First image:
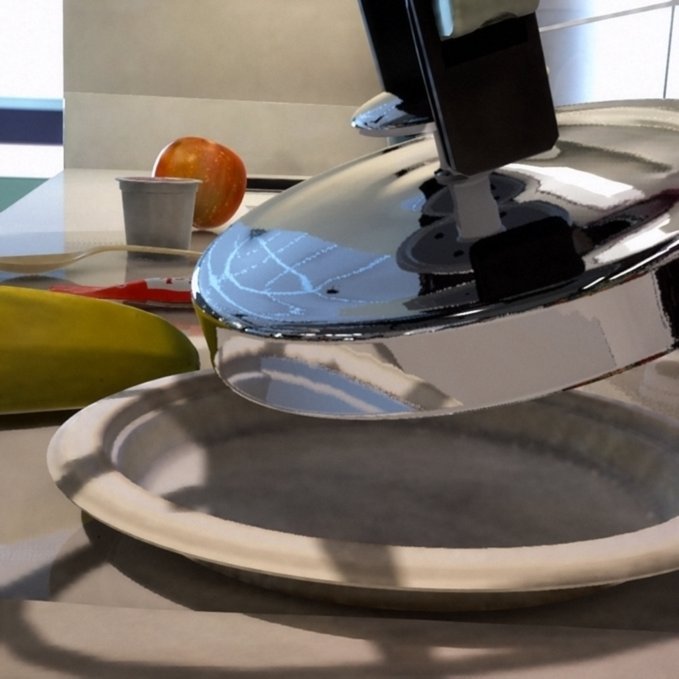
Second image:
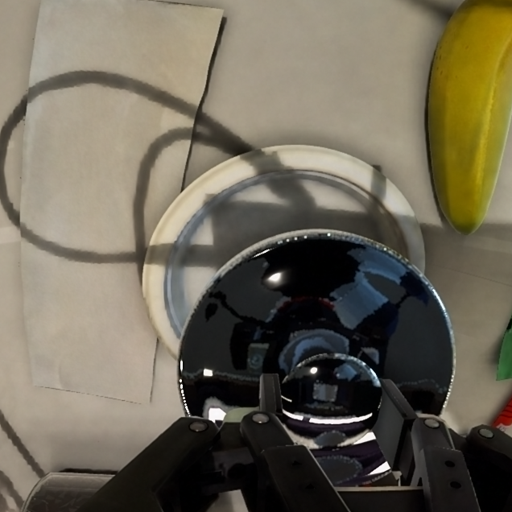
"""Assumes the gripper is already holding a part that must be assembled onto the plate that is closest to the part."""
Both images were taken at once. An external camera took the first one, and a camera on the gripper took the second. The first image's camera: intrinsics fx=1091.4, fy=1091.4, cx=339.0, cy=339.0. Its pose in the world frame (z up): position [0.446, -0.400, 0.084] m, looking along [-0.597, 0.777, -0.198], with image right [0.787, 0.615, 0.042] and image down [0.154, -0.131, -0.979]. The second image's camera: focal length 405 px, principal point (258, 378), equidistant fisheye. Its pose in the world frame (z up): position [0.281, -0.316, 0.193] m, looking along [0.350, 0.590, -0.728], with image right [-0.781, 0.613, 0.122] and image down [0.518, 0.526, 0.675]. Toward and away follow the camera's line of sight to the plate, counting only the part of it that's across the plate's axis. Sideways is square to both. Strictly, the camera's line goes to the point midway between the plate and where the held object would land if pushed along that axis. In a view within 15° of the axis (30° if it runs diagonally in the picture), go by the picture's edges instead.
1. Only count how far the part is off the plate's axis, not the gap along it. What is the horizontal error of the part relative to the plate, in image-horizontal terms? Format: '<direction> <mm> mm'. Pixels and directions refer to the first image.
right 17.6 mm
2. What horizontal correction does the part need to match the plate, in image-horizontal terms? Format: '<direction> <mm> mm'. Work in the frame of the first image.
left 17.6 mm
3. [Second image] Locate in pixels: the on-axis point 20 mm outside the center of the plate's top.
(301, 314)
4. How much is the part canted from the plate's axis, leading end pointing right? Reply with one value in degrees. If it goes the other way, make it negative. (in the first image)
16.3
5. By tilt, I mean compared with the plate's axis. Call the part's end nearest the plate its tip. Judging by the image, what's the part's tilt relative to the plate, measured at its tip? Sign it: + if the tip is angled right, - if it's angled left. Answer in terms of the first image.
16.3°
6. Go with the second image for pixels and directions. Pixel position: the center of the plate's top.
(293, 292)
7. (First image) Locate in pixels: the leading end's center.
(490, 274)
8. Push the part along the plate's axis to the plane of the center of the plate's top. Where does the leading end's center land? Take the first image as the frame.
(480, 423)
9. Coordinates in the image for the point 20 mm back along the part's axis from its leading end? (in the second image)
(322, 383)
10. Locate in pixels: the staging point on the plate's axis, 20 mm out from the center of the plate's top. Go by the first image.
(405, 344)
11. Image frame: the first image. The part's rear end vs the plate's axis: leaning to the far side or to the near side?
near side
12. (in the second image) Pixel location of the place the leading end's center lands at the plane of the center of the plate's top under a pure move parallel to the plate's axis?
(302, 325)
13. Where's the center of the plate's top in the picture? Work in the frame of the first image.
(401, 433)
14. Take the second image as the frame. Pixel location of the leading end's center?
(317, 366)
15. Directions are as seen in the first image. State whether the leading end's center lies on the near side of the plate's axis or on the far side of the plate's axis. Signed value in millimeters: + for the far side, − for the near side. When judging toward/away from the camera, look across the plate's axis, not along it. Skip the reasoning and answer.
13.0
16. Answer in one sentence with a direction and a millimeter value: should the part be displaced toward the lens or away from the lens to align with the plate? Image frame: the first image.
It should be displaced 13.0 mm toward the lens.
